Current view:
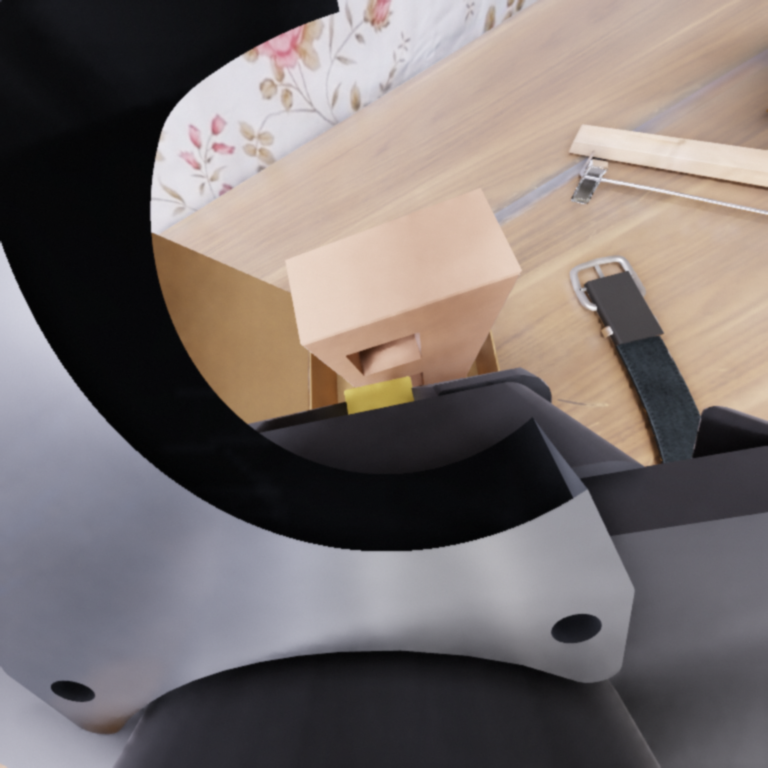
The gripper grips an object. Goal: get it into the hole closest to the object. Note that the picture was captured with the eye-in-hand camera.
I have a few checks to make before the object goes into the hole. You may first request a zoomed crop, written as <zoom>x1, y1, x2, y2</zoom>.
<zoom>260, 270, 460, 470</zoom>
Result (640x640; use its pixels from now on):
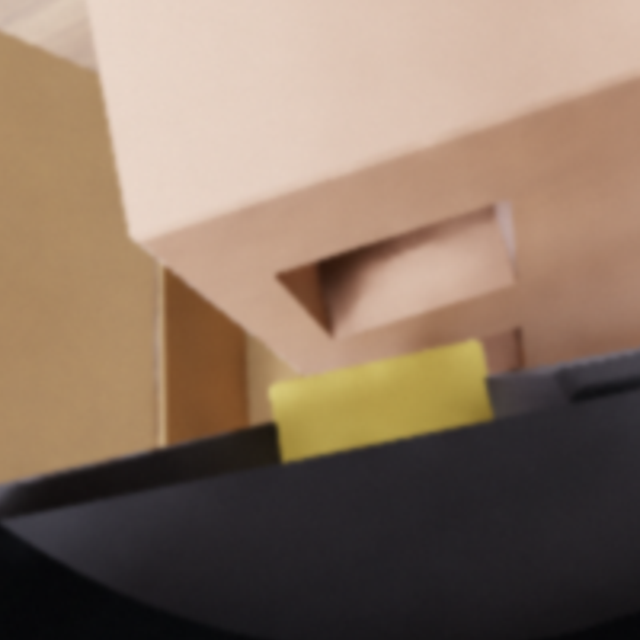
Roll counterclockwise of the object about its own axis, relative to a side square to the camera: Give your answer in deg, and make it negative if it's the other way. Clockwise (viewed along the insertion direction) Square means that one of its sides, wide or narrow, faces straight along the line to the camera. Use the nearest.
5
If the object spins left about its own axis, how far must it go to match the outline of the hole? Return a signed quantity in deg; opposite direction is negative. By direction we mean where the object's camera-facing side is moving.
3
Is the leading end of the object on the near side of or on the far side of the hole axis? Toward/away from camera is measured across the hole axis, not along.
far side
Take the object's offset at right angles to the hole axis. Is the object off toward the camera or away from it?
away
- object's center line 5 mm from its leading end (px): [392, 411]
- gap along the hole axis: 13 mm
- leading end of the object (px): [386, 379]
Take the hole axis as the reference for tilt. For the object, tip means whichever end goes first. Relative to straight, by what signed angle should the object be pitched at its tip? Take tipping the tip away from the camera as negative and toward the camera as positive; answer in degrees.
-4°
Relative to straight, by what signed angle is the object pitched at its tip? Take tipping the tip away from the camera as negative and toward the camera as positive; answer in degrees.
+4°
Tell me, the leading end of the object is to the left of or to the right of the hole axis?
left
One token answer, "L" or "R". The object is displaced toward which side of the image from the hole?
L
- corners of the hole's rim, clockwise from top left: [272, 274], [510, 198], [517, 283], [333, 340]
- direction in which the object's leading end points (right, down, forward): [-0.19, -0.96, 0.21]
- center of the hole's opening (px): [409, 279]
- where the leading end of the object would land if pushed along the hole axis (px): [365, 302]
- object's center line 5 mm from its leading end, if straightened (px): [394, 410]
